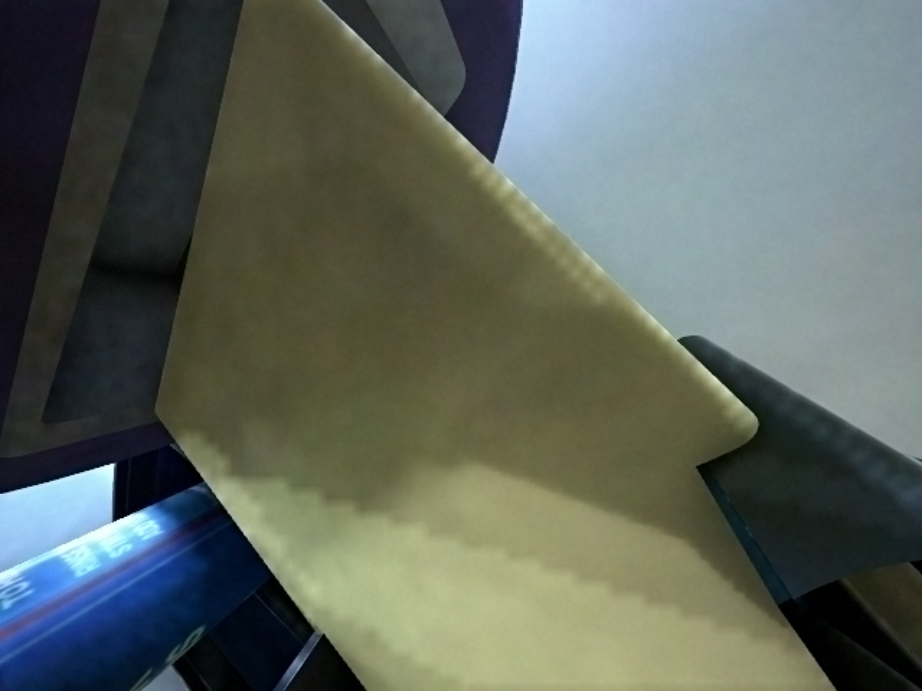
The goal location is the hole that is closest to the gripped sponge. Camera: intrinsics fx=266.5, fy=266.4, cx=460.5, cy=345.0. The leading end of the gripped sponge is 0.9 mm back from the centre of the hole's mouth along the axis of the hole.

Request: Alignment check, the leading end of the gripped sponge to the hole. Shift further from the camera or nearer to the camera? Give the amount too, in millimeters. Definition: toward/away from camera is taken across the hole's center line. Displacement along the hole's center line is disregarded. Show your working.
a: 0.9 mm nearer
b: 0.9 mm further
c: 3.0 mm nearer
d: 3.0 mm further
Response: Leading end at [268, 272], hole at [242, 262]
Gap along the axis ≈ 0.9 mm
Pushed straight in, it lands at [265, 269]
Its miss has a component of 15.2 px further from the camera
Scale that way ≈ 5.01 px/mm
Offset = 15.2 / 5.01 = 3.0 mm
Final answer: c
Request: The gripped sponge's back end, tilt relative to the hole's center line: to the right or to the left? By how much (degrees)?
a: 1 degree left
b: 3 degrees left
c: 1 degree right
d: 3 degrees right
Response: d
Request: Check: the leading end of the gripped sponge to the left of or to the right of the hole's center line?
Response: right
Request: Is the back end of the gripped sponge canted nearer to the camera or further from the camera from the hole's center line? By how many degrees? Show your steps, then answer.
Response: If it were straight, the gripped sponge would be seen about 49° from end-on
It's seen about 51° from end-on
Its back end leans 51 - 49 = 2° further from the camera, so its leading end points nearer to the camera
Final answer: further, 2 degrees
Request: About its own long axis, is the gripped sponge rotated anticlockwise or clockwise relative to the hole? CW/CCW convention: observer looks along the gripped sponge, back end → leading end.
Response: anticlockwise
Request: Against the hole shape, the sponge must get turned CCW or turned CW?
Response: CW
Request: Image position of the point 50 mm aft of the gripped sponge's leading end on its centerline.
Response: [470, 509]
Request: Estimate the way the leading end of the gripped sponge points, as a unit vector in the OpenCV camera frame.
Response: [-0.68, -0.73, 0.10]
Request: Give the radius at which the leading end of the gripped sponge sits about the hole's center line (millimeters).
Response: 3.7 mm
